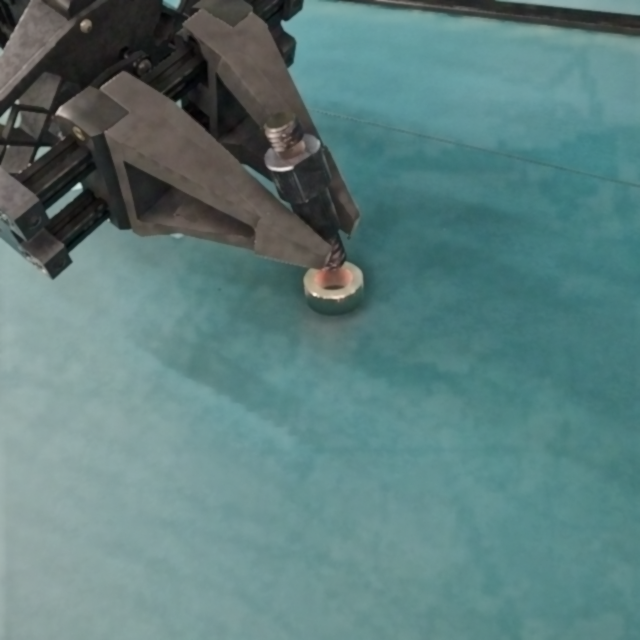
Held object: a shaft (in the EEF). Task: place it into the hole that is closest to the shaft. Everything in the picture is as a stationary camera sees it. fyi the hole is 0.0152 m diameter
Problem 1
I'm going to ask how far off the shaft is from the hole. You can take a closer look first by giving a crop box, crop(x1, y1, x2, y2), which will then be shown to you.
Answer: crop(270, 170, 420, 320)
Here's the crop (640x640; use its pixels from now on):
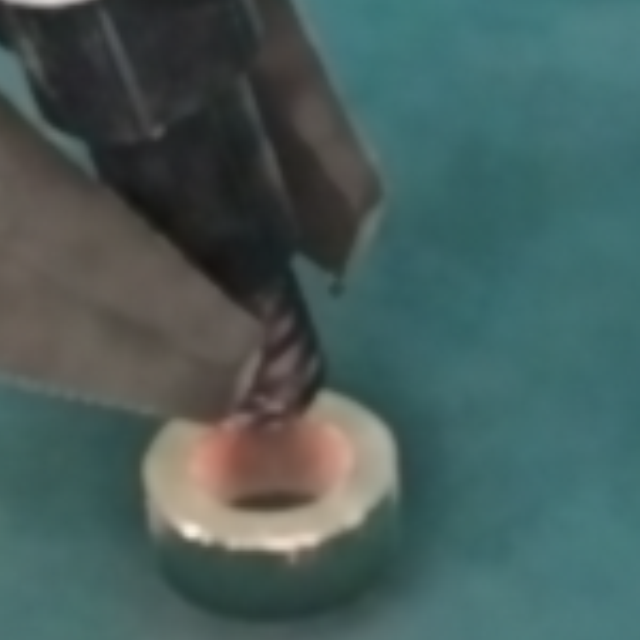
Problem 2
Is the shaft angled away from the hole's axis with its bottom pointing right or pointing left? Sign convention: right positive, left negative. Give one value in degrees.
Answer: 12
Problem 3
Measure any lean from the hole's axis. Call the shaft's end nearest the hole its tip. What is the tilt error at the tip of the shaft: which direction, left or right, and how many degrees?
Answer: Right, 12°
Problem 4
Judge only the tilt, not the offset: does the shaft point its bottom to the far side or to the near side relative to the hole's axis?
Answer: far side
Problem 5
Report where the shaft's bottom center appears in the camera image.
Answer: x=268, y=393
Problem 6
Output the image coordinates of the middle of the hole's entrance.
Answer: x=270, y=462
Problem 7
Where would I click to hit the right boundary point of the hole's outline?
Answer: x=347, y=456
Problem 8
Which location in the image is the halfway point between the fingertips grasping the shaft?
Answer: x=274, y=263
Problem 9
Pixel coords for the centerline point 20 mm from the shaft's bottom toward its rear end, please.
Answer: x=210, y=240
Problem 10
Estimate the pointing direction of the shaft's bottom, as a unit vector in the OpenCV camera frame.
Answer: [0.28, 0.61, 0.74]
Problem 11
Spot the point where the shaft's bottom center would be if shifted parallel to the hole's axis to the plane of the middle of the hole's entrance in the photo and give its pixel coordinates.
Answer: x=273, y=461
